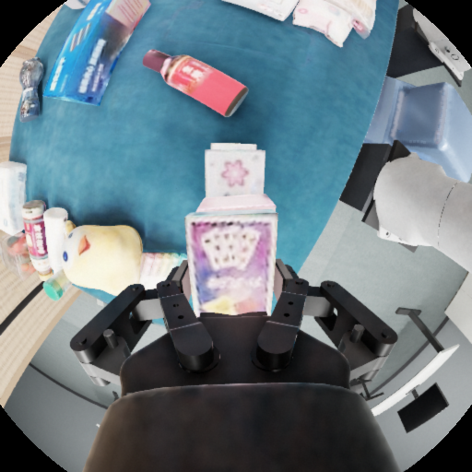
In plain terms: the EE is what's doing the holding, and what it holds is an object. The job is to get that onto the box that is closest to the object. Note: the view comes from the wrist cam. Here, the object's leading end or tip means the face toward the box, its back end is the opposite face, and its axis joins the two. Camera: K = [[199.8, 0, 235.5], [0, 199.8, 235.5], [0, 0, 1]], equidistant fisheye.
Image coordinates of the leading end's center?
(231, 268)
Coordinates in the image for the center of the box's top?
(233, 260)
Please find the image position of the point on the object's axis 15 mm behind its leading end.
(231, 277)
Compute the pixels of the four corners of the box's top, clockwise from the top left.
(191, 206), (276, 205), (267, 302), (200, 303)
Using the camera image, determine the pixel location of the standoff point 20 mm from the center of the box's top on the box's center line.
(234, 273)
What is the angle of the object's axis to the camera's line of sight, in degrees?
25°
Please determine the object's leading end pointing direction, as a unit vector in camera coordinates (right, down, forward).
[-0.03, -0.26, 0.96]
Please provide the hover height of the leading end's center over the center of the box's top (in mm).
17.6 mm
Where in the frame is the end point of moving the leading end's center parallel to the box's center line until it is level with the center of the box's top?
(231, 257)
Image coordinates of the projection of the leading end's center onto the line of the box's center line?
(234, 271)
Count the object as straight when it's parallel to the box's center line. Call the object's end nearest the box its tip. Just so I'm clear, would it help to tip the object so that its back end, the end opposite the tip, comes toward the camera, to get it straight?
No
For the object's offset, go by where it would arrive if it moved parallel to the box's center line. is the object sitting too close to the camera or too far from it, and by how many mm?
too close to the camera, 3.0 mm
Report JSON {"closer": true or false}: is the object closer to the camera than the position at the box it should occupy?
{"closer": true}
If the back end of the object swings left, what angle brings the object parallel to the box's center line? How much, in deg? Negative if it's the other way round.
0
